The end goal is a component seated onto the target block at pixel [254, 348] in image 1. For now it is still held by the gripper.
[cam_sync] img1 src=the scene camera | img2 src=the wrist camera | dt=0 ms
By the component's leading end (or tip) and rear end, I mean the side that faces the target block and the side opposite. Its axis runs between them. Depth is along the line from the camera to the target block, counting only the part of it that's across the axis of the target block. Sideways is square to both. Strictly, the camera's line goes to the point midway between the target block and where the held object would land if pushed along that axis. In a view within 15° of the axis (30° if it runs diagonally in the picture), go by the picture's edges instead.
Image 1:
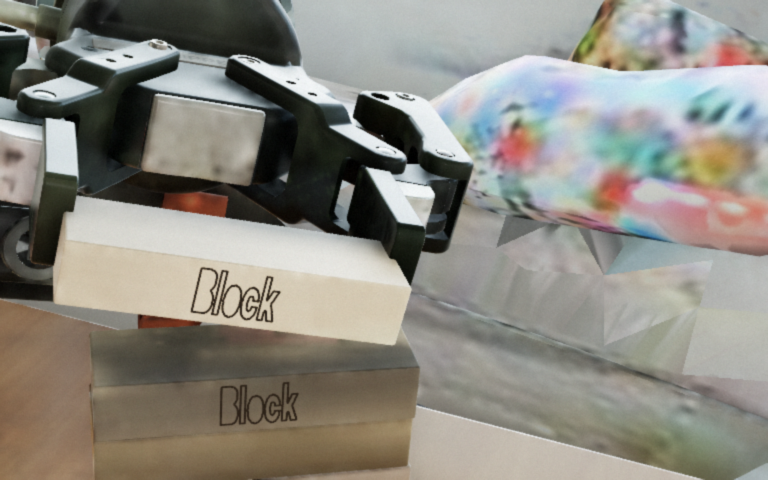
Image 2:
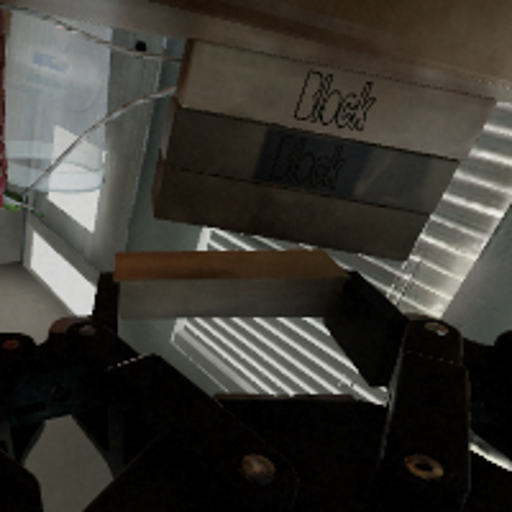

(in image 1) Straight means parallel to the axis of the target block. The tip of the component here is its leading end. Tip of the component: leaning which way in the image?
Left

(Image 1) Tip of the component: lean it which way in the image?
Right

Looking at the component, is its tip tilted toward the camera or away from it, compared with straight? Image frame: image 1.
toward

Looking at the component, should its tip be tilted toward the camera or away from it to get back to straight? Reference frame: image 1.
away

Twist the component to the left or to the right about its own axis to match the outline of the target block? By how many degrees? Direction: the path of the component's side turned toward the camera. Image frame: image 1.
0°

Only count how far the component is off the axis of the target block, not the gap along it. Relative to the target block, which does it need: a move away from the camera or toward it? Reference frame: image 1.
away

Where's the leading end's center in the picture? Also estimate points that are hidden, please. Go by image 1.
(224, 300)

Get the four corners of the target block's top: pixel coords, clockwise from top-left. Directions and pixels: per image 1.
(88, 329), (396, 313), (422, 367), (91, 388)

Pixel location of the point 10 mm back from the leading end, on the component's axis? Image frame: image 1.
(234, 260)

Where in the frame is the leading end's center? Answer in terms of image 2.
(224, 263)

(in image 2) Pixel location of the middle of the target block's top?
(271, 226)

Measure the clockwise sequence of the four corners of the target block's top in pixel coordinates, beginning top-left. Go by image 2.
(149, 192), (370, 232), (407, 263), (152, 219)

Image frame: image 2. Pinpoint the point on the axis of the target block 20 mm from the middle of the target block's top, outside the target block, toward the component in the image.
(250, 283)

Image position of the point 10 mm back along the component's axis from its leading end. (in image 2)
(222, 289)

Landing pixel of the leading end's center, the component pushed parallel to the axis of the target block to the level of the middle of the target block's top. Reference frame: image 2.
(240, 213)

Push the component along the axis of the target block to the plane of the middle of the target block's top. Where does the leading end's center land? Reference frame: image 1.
(222, 367)
